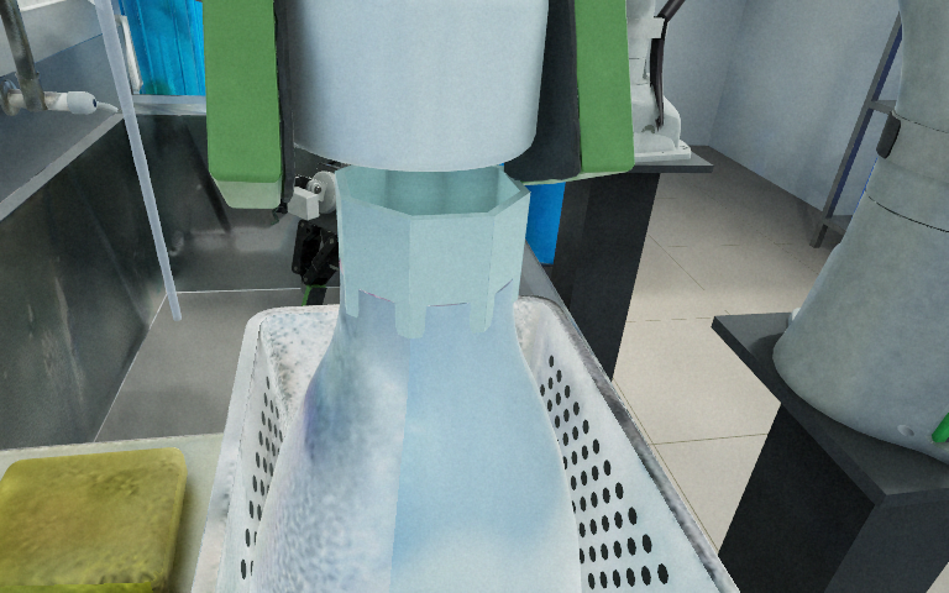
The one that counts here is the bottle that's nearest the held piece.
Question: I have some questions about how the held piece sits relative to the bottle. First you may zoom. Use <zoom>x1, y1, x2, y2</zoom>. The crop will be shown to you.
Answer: <zoom>260, 0, 630, 370</zoom>
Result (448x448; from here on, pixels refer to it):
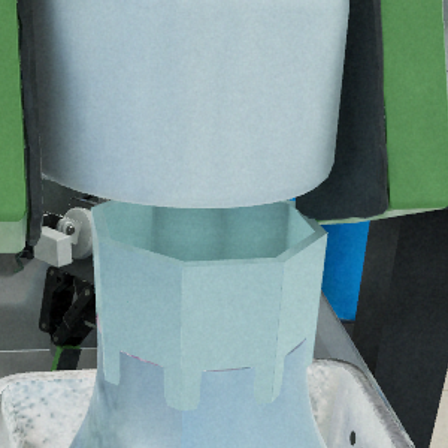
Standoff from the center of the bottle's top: 7 mm
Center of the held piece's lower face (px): [182, 164]
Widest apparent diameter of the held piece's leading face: 301 px
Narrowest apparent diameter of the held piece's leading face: 86 px
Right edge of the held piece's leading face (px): [328, 172]
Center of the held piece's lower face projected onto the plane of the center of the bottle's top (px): [182, 220]
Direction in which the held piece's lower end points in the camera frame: [-0.07, 0.86, 0.51]
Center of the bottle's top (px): [207, 219]
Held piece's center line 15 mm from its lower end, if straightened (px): [184, 23]
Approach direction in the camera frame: [-0.07, 0.86, 0.50]
